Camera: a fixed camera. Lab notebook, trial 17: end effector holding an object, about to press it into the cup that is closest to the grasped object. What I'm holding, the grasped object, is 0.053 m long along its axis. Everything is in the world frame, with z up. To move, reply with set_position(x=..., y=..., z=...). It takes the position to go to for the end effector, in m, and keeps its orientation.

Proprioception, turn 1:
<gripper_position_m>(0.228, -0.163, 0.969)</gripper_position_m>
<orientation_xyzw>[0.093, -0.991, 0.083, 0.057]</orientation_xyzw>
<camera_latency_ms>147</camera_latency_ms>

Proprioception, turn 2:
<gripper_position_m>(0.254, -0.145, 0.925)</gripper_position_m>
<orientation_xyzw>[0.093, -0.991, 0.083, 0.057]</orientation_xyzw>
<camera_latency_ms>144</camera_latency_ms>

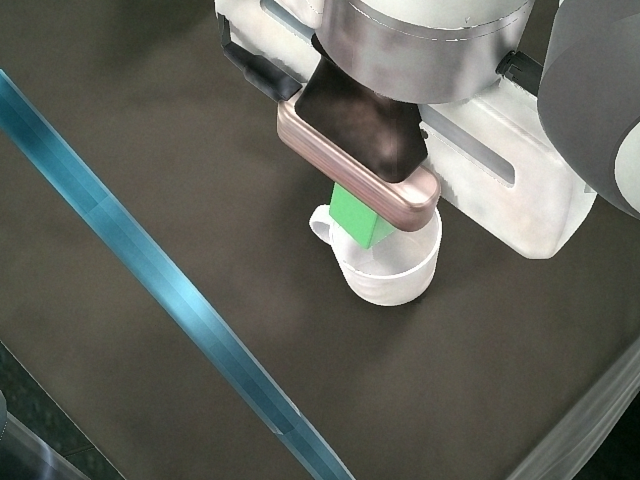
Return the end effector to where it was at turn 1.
set_position(x=0.228, y=-0.163, z=0.969)

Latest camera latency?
144 ms
